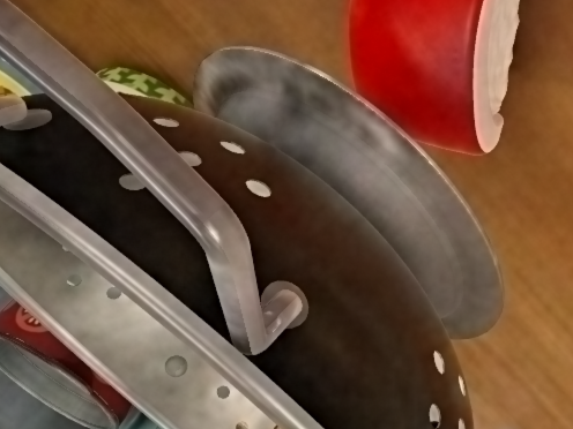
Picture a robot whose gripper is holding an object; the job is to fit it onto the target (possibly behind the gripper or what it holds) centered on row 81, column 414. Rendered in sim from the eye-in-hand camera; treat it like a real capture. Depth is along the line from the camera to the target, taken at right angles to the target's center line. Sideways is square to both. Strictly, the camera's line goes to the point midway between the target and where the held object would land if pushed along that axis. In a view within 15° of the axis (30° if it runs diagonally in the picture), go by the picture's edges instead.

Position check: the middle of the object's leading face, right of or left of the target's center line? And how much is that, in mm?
right, 2.3 mm

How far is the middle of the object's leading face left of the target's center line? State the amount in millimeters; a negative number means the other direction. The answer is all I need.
-2.3

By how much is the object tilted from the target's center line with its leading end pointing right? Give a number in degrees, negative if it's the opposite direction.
6

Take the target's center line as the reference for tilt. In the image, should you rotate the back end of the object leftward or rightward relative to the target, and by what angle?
Rightward, 6°

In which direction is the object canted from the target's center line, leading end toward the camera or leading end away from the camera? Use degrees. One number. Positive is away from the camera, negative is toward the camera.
-9

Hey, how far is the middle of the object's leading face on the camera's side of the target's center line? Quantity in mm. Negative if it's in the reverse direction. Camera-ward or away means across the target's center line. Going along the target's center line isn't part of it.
3.0

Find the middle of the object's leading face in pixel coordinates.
(341, 205)

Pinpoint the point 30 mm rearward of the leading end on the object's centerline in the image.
(209, 351)

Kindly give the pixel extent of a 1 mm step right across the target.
5.3

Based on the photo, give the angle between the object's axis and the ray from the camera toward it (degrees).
66 degrees

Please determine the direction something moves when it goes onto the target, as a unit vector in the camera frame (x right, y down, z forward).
[0.42, -0.68, 0.60]

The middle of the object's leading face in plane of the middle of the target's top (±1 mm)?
no

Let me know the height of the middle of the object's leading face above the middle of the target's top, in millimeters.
34.1 mm

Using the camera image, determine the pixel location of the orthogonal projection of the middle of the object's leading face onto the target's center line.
(323, 205)

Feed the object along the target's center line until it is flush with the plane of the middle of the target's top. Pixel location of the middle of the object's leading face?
(431, 79)

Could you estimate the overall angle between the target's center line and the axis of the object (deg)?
11 degrees
